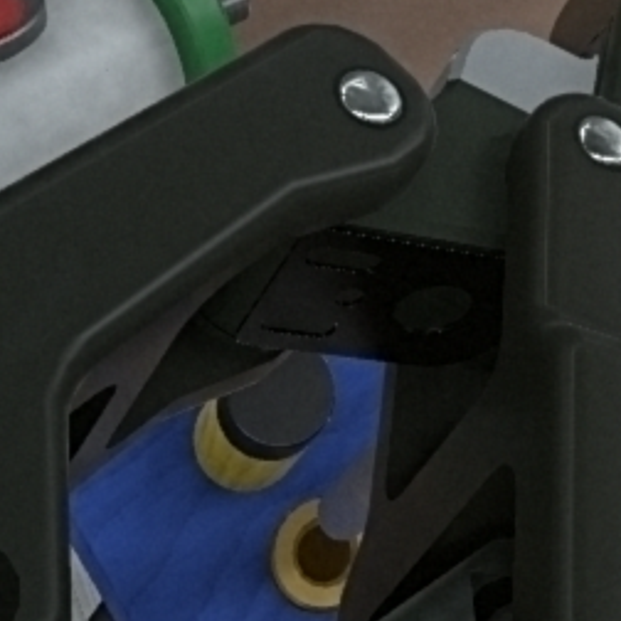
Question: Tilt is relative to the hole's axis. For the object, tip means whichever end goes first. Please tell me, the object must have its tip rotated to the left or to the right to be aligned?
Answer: To the right.

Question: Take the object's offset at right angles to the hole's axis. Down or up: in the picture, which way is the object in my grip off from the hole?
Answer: up

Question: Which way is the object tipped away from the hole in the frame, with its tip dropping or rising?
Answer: dropping

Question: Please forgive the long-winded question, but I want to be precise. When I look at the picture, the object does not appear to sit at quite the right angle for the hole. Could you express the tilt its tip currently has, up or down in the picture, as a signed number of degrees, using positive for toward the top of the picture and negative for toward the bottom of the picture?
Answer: -4.3°

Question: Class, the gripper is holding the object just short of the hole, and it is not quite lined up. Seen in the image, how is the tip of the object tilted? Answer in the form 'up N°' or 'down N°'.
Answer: down 4.3°

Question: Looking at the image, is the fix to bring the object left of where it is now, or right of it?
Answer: The fix is to bring it right.

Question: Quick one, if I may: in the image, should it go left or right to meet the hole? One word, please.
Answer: right

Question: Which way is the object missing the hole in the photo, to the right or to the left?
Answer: It's missing it to the left.
